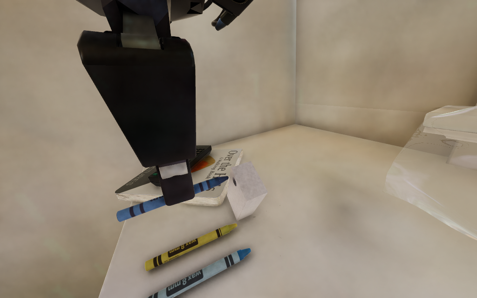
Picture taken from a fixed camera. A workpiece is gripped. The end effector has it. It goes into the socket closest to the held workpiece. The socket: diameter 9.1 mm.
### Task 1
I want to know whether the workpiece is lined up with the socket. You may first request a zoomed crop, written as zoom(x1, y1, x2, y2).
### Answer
zoom(160, 130, 260, 230)
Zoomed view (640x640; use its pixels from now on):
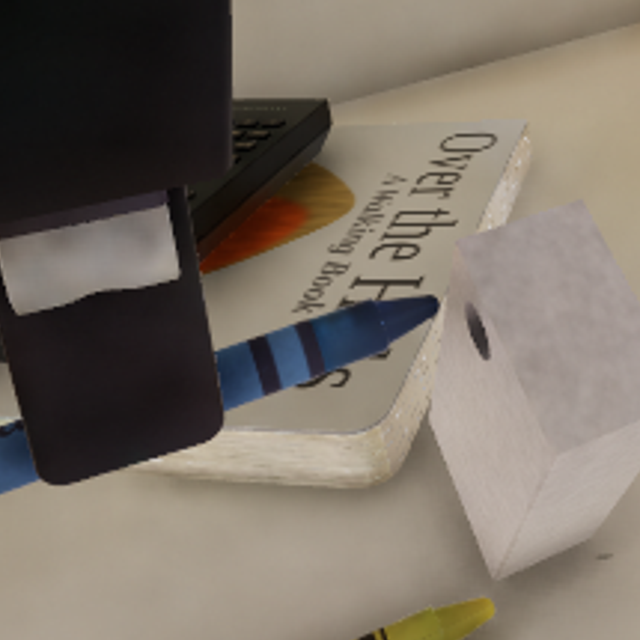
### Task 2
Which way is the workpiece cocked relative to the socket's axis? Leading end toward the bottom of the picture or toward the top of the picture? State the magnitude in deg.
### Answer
0.6° up
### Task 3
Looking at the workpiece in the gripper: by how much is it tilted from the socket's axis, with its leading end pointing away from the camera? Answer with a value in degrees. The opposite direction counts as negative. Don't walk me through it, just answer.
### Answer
1.1
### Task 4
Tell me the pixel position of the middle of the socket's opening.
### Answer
(477, 330)
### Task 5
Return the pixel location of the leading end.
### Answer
(439, 302)
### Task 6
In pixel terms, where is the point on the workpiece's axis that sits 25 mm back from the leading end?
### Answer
(268, 363)
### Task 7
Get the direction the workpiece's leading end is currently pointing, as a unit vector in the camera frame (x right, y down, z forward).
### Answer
[0.90, -0.27, 0.34]
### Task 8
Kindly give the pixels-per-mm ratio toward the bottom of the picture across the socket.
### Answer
7.1
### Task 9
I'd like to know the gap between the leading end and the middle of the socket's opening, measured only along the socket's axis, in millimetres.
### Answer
3.7
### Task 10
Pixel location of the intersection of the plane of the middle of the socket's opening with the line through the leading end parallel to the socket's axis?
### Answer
(462, 294)
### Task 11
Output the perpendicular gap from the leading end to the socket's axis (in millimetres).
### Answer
5.7
